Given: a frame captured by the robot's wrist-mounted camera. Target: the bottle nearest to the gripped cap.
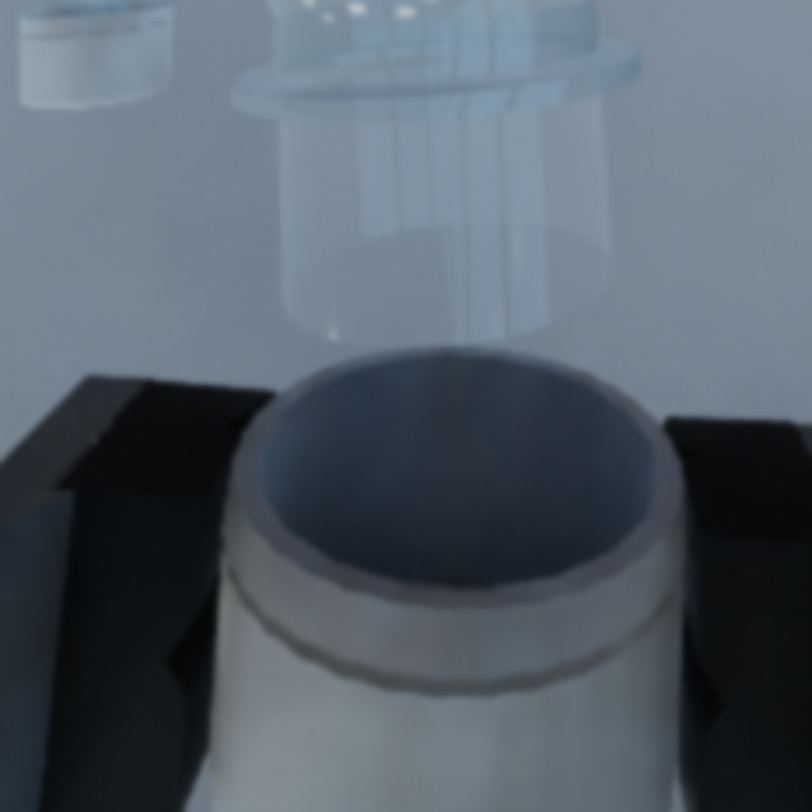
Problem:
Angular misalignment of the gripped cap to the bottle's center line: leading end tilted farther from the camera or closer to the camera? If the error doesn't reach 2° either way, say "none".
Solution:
none

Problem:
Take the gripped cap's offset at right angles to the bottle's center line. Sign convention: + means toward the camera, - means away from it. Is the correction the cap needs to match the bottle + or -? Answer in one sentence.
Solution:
The correction is -.
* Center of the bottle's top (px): (441, 86)
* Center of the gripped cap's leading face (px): (460, 447)
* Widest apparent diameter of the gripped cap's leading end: 457 px
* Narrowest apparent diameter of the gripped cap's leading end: 267 px
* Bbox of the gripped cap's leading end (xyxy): [229, 345, 685, 612]
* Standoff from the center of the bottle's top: 23.0 mm
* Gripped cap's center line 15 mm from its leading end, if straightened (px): (472, 694)
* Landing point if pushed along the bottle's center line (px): (442, 103)
